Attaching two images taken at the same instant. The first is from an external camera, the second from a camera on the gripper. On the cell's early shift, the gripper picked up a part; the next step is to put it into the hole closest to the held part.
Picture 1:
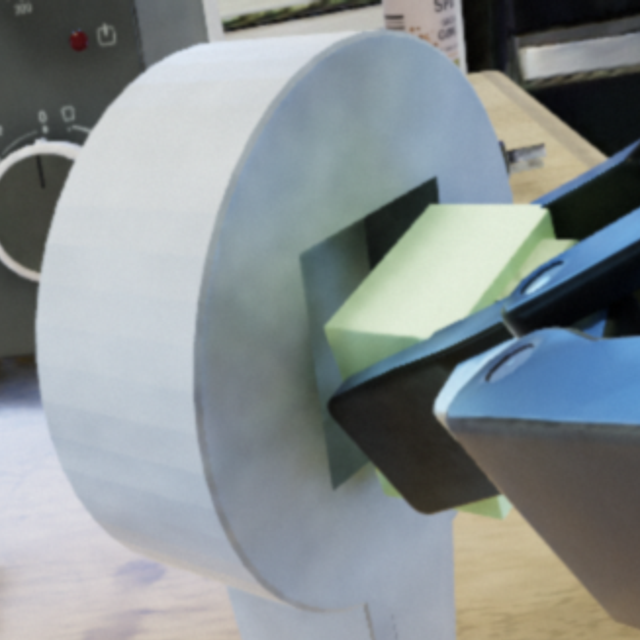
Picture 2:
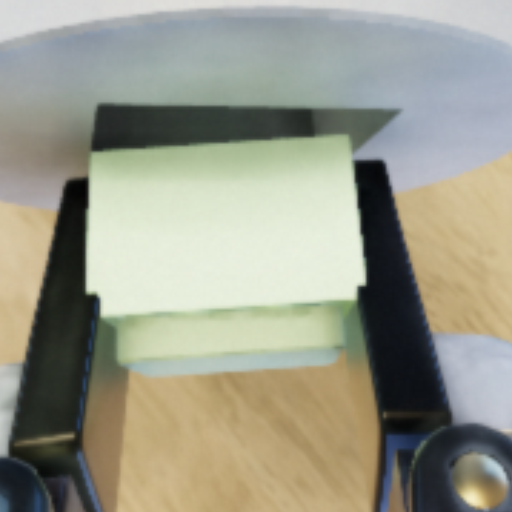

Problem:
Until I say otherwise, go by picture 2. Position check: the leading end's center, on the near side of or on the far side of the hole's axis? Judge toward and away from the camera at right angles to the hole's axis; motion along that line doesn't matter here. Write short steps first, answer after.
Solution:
Picture 2: leading end at [228, 178], hole at [228, 151]
Picture 1: leading end at [407, 349], hole at [386, 328]
Let g be the gap along the axis, d the offset away from picture 2's camera, and s the offset to the right in picture 2
s ≈ -0.2 mm
In picture 2 it looks 3.8 mm out along the axis: 0.96 g + 0.28 d = 3.8
In picture 1 it looks 2.6 mm across the axis (down is positive): 0.8 d - 0.61 s = 2.6
Solving: g = 3.1 mm, d = 3.1 mm
Answer: far side
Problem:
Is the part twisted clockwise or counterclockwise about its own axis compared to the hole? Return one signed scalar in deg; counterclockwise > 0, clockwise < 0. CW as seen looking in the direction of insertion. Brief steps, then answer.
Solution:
Across its leading end, its midline runs from [114, 186] to [342, 170]
Matched to the hole, that would run from [112, 178] to [336, 179]
So it's rolled about 14° counterclockwise
Answer: 14
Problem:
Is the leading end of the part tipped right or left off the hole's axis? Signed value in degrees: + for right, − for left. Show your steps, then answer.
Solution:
Leading end at [228, 178]
20 mm back along its center line: [234, 331]
If it were straight, that would be at [234, 331]
The difference has a component of 0.1 px right
At about 7.8 px/mm, that's 0.1 / 7.8 = 0.0 mm
Its rear end leans asin(0.0 / 20) = 0° that way
Answer: 0
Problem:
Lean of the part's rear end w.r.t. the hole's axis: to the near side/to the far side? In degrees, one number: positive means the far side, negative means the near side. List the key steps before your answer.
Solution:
If it were straight, the part would be seen about 76° from end-on
It's seen about 74° from end-on
Its rear end leans 76 - 74 = 2° to the near side, so its leading end points to the far side
Answer: -2
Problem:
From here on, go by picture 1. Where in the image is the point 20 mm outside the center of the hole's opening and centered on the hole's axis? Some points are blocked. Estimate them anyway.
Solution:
[510, 344]
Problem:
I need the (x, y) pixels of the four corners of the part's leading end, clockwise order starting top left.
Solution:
[430, 202], [478, 367], [384, 496], [322, 327]
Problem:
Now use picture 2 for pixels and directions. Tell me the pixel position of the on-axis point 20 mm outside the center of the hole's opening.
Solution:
[234, 304]
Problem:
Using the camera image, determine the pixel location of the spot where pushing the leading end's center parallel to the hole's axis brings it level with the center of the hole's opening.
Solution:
[227, 157]
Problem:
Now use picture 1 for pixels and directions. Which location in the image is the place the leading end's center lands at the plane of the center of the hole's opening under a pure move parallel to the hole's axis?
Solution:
[390, 346]
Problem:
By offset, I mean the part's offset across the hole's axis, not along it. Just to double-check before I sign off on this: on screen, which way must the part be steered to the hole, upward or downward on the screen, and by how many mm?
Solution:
Upward, 2.6 mm
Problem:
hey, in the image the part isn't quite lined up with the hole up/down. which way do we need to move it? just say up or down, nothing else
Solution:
up
